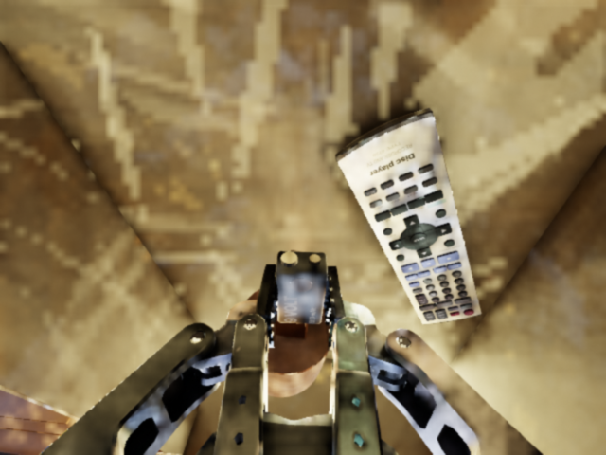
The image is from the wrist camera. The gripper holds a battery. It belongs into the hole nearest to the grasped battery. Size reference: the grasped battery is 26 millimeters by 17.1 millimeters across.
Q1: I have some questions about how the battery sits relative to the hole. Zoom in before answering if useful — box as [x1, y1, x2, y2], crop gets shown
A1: [230, 220, 360, 350]
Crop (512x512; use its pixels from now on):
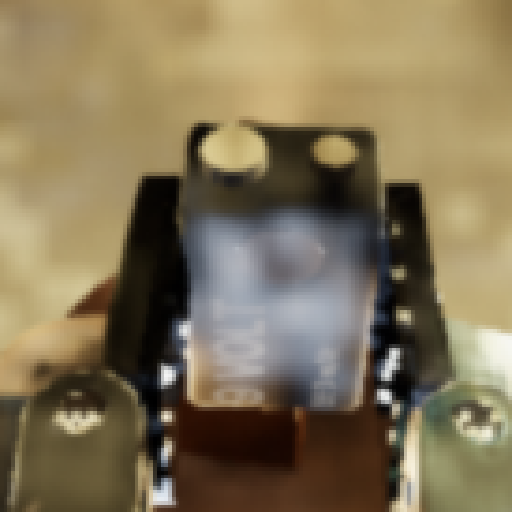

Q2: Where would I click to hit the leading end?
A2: (274, 363)

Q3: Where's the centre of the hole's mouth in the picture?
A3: (222, 401)

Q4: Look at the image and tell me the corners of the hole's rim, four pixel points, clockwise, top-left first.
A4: (149, 336), (312, 361), (301, 472), (123, 444)

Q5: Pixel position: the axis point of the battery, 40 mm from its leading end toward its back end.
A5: (282, 191)

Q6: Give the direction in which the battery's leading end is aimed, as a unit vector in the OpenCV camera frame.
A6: [-0.03, 0.78, 0.63]

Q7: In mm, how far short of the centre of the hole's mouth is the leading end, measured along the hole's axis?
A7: 8 mm

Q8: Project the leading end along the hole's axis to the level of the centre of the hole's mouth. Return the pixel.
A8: (269, 390)

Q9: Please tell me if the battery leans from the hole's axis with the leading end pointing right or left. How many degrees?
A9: Right, 4.9 deg

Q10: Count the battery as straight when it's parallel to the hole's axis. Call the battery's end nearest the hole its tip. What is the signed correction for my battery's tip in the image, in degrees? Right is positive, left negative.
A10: -4.9°

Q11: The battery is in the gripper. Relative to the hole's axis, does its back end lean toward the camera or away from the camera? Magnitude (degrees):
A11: Away, 1.9 deg

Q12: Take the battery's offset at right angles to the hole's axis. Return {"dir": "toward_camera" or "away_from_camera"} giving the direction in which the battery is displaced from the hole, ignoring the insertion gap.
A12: {"dir": "away_from_camera"}

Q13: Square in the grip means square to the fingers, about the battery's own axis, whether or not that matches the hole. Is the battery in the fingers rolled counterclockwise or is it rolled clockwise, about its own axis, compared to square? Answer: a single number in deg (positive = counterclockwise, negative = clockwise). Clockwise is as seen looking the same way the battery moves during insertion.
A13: -0.1

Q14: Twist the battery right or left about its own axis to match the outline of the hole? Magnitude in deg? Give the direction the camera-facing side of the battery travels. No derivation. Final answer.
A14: Left, 4.9 deg

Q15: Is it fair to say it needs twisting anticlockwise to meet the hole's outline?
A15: No

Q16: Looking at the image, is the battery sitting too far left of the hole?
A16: No

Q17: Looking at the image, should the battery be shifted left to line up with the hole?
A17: Yes
